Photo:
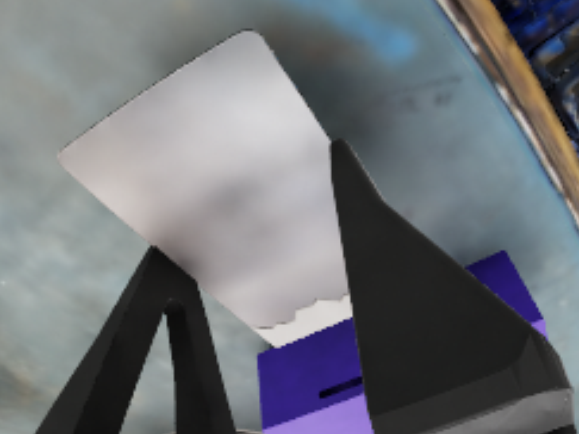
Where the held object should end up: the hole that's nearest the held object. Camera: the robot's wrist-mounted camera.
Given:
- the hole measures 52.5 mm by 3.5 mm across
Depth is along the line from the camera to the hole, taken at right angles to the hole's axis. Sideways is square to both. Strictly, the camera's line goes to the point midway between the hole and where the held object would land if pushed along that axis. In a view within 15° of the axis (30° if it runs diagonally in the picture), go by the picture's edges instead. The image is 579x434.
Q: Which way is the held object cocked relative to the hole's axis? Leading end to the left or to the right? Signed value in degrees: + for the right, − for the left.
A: 5
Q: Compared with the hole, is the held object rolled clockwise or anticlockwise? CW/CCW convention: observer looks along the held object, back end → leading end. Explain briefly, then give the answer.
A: Across its leading end, its midline runs from (276, 346) to (420, 285)
Matched to the hole, that would run from (276, 348) to (419, 282)
So it's rolled about 2° clockwise
Answer: Clockwise
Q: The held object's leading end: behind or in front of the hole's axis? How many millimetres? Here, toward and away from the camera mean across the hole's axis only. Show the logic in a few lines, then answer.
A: Leading end at (345, 317), hole at (384, 370)
Gap along the axis ≈ 34.4 mm
Pushed straight in, it lands at (383, 372)
Its miss has a component of 0.5 px toward the viewer
Scale that way ≈ 2.25 px/mm
Offset = 0.5 / 2.25 = 0.2 mm
Answer: 0.2 mm in front
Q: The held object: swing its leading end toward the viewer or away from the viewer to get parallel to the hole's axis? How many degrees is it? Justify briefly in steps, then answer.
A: Leading end at (345, 317)
50 mm back along its center line: (258, 222)
If it were straight, that would be at (265, 201)
The difference has a component of 12.0 px toward the viewer
At about 2.16 px/mm, that's 12.0 / 2.16 = 5.6 mm
Its back end leans asin(5.6 / 50) = 6° that way, so its leading end points away from the viewer
Answer: 6 degrees toward
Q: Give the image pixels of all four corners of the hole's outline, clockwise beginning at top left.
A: (317, 392), (452, 338), (455, 346), (319, 399)
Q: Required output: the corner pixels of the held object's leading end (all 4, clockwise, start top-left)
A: (275, 343), (419, 282), (421, 287), (276, 348)
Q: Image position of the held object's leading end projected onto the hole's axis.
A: (346, 315)
